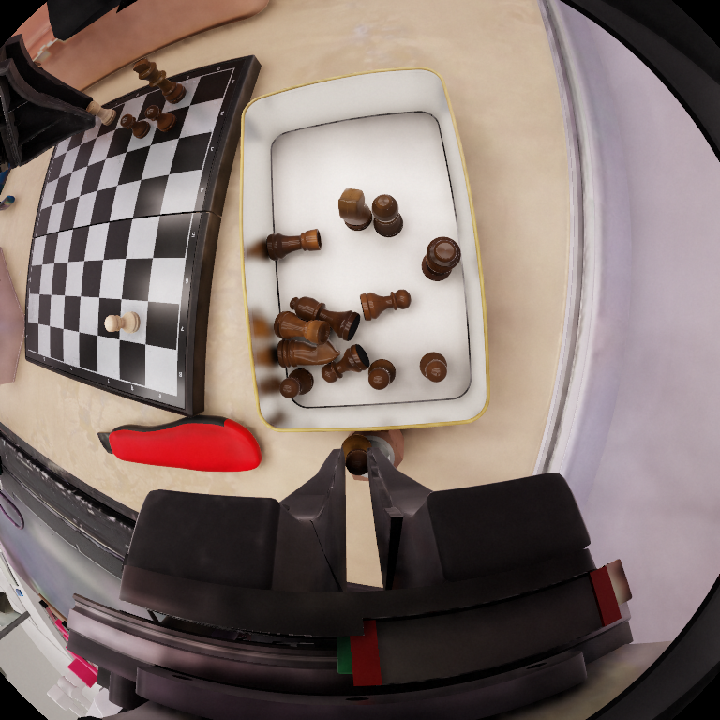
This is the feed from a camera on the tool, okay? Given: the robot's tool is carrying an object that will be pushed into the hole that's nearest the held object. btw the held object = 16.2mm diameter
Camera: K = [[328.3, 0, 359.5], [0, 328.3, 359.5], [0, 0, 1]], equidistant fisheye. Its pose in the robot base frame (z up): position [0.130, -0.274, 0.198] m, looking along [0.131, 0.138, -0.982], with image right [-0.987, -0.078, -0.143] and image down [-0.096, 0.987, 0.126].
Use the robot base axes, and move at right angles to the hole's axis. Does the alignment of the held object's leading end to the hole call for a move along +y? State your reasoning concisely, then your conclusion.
Move right ≈ 8.9 mm, along [-0.98, 0.21, 0.00]
Move farther from the camera ≈ 5.4 mm, along [0.21, 0.98, 0.00]
y: 8.9 × 0.21 + 5.4 × 0.98 = 7.2 mm
=> Yes

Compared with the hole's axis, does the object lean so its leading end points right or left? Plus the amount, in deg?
Left, 9 deg

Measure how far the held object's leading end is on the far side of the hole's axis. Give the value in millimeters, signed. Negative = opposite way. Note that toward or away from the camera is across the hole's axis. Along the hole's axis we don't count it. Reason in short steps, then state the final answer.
Leading end at (356, 448), hole at (370, 457)
Gap along the axis ≈ 6.2 mm
Pushed straight in, it lands at (358, 443)
Its miss has a component of 9.0 px closer to the camera
Scale that way ≈ 1.66 px/mm
Offset = 9.0 / 1.66 = 5.4 mm
=> -5.4

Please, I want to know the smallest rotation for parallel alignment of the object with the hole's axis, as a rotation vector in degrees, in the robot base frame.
[-6, 10, 0]

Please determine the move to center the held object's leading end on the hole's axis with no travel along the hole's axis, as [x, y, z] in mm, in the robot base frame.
[-7.5, 7.2, 0.0]

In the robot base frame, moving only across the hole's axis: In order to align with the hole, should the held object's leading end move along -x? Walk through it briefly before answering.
Move right ≈ 8.9 mm, along [-0.98, 0.21, 0.00]
Move farther from the camera ≈ 5.4 mm, along [0.21, 0.98, 0.00]
x: 8.9 × -0.98 + 5.4 × 0.21 = -7.6 mm
=> Yes

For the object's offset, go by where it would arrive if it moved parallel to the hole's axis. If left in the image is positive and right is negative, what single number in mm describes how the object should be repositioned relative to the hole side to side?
-8.9 mm

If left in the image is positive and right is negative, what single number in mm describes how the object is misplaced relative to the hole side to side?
+8.9 mm

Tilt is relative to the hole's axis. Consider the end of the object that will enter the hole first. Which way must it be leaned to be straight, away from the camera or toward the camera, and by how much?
Toward the camera, 8°

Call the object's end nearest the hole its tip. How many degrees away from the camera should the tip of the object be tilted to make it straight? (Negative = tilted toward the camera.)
-8°

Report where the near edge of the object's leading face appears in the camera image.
(360, 434)

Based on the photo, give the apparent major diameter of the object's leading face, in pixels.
30 px

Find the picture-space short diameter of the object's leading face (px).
28 px

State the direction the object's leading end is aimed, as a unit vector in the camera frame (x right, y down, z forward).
[-0.05, -0.03, 1.00]

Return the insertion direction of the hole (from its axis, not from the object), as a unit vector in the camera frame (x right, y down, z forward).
[0.14, -0.13, 0.98]

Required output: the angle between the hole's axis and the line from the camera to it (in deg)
25 deg

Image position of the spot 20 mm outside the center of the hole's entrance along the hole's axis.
(366, 473)
